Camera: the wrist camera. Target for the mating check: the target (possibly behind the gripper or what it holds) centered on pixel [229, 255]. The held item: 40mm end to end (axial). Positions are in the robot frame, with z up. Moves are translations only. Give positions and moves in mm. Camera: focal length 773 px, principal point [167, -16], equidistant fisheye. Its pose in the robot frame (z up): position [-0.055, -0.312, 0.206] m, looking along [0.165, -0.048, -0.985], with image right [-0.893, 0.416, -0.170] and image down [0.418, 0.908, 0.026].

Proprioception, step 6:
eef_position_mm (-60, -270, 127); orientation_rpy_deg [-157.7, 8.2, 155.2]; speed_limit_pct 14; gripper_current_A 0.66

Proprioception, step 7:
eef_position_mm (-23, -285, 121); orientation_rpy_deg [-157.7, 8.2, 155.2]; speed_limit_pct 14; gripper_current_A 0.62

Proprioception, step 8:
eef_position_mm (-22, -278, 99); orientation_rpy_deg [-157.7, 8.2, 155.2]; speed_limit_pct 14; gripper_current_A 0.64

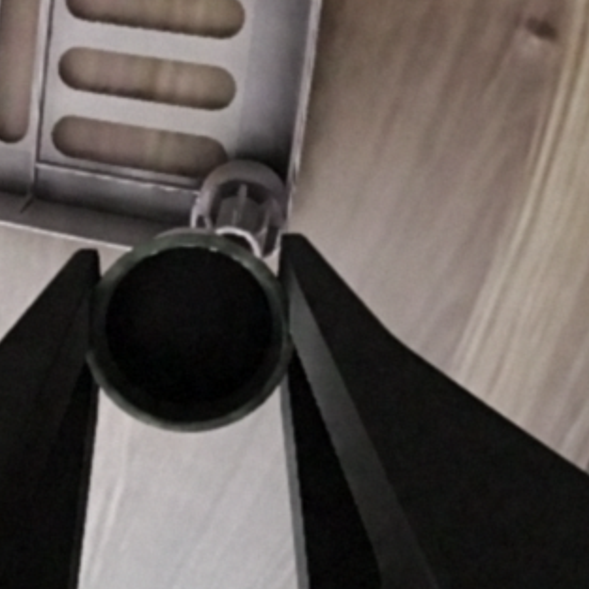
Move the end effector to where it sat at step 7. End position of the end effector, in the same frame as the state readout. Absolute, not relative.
(-23, -285, 121)

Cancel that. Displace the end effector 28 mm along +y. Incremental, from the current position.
(0, 28, 0)

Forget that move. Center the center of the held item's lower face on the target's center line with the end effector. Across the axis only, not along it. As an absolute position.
(-23, -270, 99)
